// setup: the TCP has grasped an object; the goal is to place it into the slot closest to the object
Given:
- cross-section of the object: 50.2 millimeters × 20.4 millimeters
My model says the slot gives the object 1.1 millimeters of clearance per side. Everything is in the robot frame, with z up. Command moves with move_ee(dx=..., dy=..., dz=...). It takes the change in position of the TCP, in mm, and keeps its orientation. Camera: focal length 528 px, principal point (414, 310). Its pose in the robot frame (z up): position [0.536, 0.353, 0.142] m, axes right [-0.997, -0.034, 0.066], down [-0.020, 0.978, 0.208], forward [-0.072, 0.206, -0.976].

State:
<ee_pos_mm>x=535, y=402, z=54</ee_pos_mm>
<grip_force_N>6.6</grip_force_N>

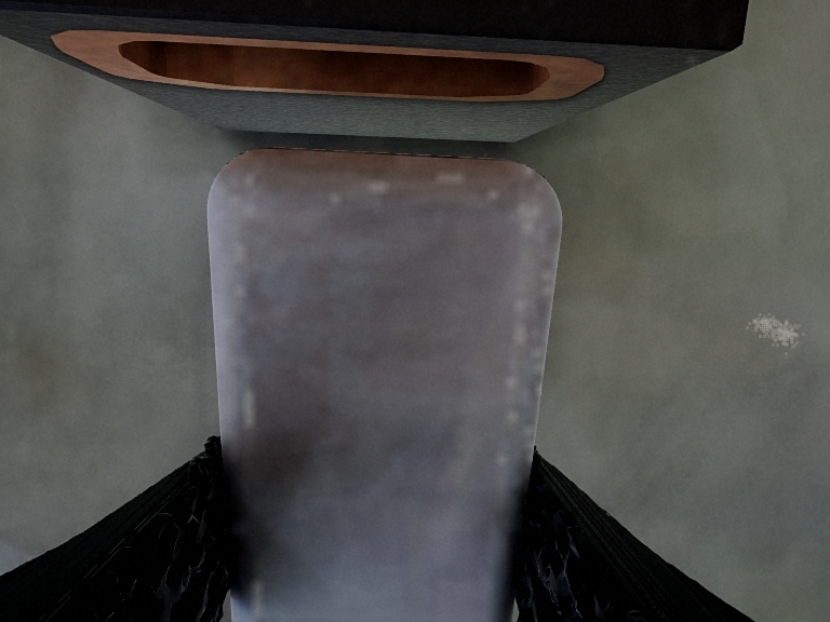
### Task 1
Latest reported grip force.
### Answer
6.6 N

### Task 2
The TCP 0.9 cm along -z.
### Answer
move_ee(dx=0, dy=0, dz=-9)
